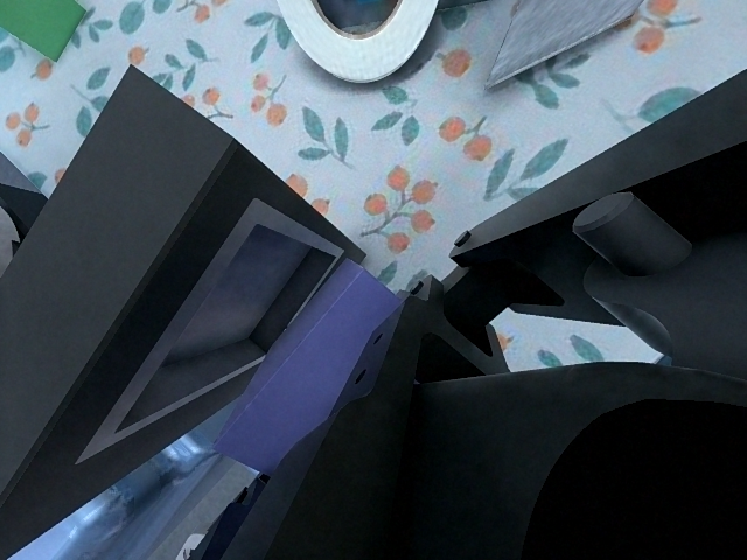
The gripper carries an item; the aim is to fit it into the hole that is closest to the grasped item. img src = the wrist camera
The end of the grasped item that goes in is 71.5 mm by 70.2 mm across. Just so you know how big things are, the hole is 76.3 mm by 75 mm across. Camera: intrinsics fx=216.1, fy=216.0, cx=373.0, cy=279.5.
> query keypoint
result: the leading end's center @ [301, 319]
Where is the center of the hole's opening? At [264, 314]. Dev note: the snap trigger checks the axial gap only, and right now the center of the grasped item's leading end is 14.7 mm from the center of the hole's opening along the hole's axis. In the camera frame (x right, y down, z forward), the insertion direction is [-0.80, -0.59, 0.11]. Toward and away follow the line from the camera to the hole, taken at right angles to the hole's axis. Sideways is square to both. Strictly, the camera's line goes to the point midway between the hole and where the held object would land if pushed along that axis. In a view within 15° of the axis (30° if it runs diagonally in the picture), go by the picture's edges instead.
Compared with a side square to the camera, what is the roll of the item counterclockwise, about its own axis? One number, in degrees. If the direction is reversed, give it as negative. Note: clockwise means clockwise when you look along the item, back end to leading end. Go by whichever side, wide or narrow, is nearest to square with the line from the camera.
+19
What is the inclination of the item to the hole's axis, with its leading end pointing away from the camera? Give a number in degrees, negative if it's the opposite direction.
-20
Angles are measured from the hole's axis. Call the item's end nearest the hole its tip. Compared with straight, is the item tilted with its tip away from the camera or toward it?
It's tilted with its tip toward the camera.
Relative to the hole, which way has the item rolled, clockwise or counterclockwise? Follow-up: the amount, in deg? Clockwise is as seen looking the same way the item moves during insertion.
4° clockwise
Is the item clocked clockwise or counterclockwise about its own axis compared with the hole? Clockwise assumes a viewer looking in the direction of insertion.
Clockwise
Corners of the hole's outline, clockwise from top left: [256, 223], [336, 256], [267, 353], [111, 436]
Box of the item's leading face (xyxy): [207, 257, 362, 450]
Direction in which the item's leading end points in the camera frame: [-0.74, -0.63, -0.24]
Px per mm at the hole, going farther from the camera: 0.9
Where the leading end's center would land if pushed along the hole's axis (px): [277, 300]
